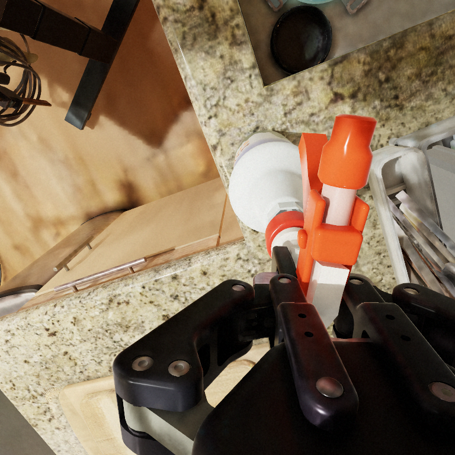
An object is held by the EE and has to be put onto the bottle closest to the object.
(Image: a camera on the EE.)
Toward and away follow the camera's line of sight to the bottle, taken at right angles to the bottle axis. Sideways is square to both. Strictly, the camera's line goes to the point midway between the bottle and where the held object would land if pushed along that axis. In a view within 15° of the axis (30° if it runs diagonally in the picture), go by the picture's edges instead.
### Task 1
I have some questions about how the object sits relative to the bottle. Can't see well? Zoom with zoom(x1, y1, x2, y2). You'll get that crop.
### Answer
zoom(210, 190, 380, 360)
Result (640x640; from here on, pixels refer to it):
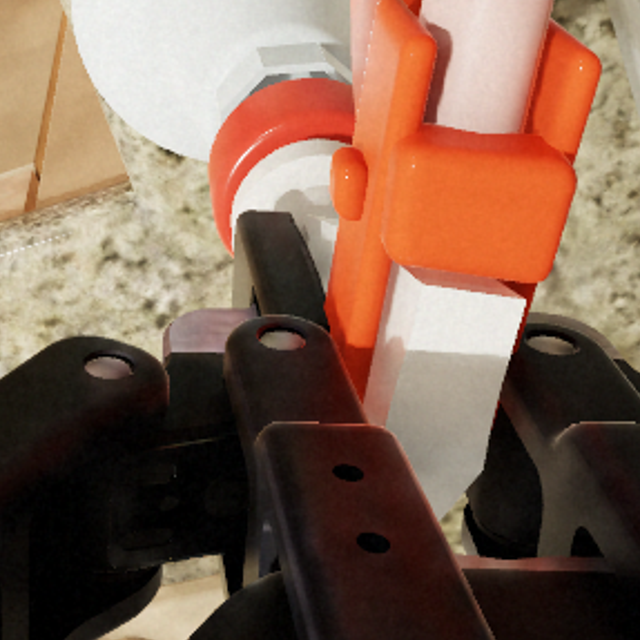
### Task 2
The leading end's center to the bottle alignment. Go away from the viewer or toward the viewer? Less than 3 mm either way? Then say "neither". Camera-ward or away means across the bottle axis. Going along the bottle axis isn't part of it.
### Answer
toward
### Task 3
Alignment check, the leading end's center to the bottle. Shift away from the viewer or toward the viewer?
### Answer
toward
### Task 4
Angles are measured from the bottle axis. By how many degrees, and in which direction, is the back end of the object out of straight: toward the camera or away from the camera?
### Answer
2°, away from the camera
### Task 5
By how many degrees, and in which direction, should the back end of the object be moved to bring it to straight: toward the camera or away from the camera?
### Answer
2°, toward the camera
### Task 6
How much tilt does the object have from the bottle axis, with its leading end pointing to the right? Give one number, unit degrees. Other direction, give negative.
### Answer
1
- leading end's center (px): (305, 168)
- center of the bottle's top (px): (296, 135)
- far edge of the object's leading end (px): (334, 247)
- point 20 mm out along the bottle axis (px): (314, 182)
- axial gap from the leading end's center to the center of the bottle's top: 3.8 mm
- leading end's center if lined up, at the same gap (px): (299, 143)
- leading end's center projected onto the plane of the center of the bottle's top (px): (302, 159)
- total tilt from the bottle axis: 2°
